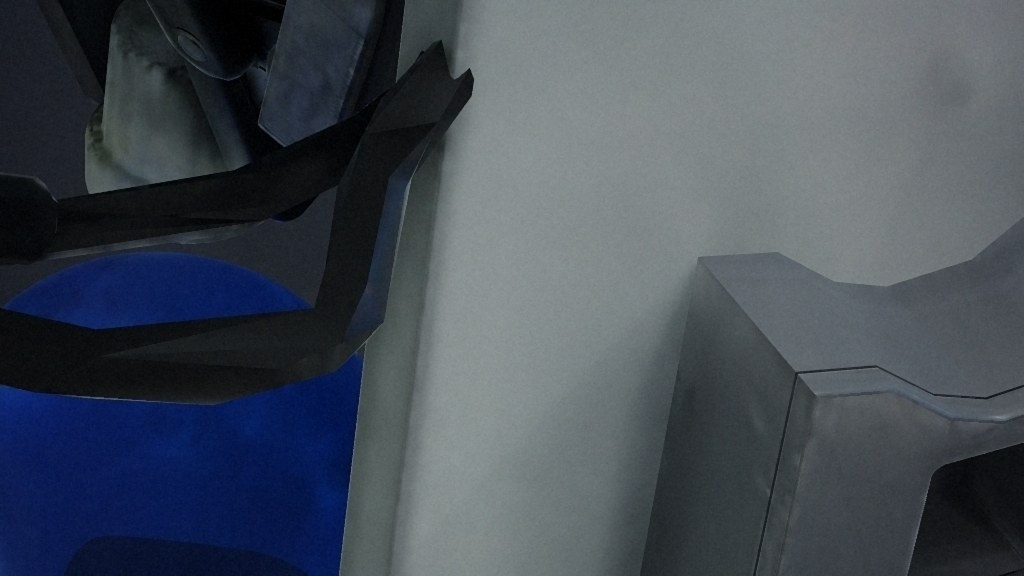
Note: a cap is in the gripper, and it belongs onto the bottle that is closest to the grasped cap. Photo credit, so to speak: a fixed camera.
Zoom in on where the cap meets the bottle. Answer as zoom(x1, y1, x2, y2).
zoom(0, 0, 440, 440)
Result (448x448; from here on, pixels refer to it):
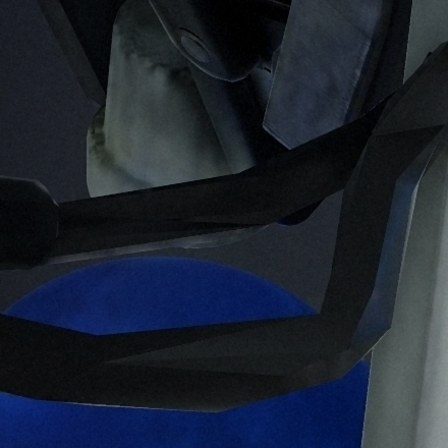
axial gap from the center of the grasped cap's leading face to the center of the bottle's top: 15 mm

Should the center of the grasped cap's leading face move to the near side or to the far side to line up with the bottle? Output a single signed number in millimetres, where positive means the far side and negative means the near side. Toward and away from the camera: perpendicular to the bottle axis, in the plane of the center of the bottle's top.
-3
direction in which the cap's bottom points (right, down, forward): [-0.08, 0.74, 0.67]
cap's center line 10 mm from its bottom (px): [191, 119]

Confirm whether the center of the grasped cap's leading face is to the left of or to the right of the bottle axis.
right

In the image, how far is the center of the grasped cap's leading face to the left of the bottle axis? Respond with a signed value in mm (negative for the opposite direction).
-2
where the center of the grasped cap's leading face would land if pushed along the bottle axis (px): [183, 276]
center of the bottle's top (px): [169, 290]
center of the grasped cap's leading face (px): [189, 181]
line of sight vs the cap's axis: 49 degrees

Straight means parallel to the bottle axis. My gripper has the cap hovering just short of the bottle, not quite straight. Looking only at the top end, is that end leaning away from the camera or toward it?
Toward the camera.

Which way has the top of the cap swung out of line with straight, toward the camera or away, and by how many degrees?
Toward the camera, 4°
